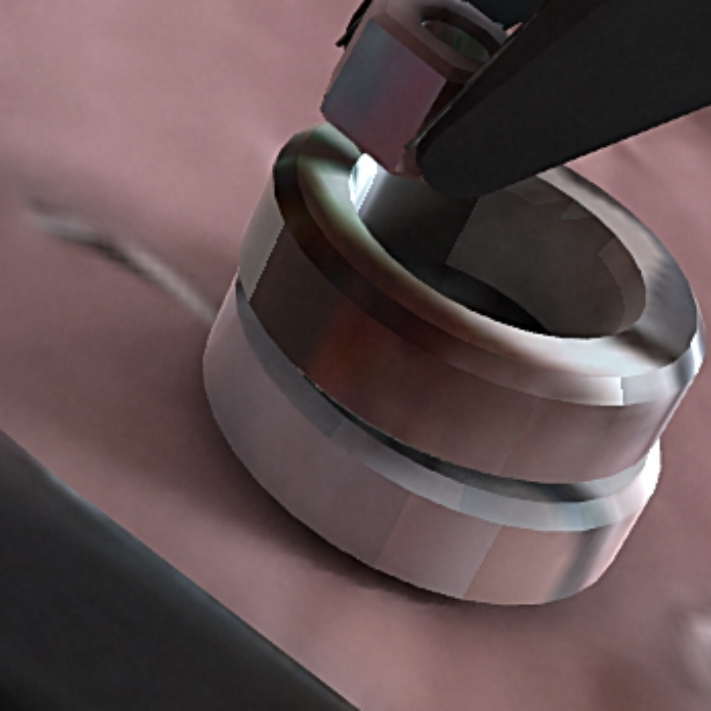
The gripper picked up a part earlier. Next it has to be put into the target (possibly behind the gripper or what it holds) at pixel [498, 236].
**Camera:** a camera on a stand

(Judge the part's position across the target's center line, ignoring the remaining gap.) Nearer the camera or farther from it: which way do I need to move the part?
Farther from it.
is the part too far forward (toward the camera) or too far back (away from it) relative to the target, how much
too far forward, 4.6 mm
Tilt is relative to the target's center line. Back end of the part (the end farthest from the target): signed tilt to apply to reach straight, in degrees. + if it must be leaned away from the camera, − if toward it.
-4°
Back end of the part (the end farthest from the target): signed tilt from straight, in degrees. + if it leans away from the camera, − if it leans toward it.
4°
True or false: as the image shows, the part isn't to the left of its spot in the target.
False
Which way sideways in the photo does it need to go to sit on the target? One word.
right
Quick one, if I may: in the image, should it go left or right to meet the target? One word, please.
right
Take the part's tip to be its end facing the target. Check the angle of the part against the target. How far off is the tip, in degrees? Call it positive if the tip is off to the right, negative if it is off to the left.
-4°
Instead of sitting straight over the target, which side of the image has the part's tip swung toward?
Left
